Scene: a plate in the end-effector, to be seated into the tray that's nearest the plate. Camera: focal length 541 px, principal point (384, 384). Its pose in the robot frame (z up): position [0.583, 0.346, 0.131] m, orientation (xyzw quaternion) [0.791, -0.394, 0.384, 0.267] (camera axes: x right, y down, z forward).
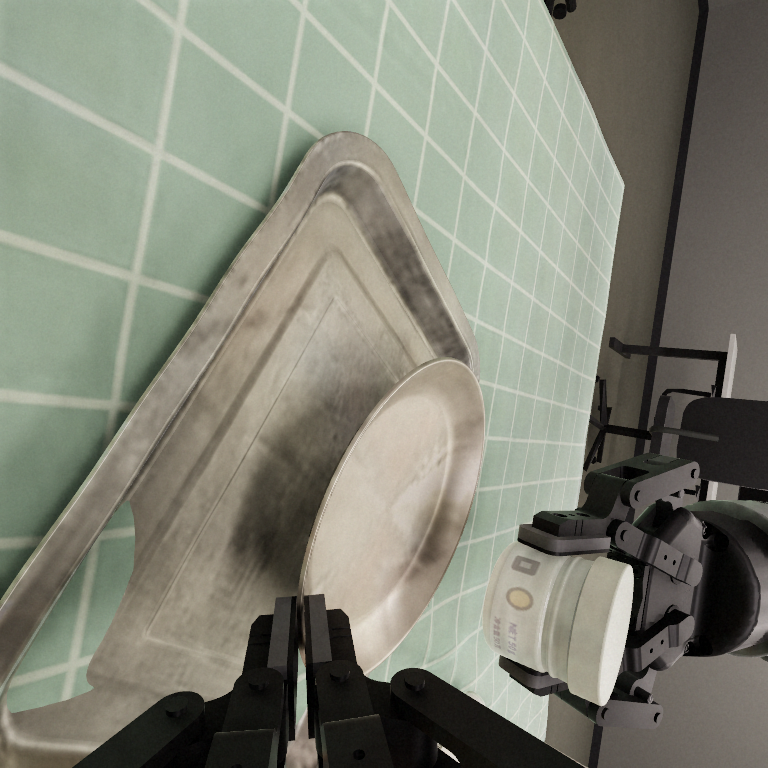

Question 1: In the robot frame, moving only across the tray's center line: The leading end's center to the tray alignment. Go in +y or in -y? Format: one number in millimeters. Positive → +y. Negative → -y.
23
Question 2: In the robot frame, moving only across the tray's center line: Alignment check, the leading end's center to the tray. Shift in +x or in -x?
-x
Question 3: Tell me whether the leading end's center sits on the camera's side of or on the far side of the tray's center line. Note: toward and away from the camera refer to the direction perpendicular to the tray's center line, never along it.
Far side
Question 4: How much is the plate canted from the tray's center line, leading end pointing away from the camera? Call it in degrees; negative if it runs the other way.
-5.1
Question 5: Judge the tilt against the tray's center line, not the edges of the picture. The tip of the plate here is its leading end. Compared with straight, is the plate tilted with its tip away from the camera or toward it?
It's tilted with its tip toward the camera.
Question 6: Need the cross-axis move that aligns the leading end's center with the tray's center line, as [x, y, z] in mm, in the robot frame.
[-5.9, 22.8, 0.0]
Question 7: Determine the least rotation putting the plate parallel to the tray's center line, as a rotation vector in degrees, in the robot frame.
[-7, 5, 0]
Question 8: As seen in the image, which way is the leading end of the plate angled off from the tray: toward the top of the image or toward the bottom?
top
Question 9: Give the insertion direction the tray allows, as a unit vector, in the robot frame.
[0.00, 0.00, -1.00]
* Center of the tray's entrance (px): (328, 490)
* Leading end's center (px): (388, 507)
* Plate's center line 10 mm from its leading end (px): (408, 516)
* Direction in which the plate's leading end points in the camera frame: [-0.82, -0.26, 0.51]
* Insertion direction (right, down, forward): [-0.82, -0.12, 0.56]
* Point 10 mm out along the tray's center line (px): (347, 496)
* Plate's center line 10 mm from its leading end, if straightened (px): (408, 513)
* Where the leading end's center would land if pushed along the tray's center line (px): (359, 499)
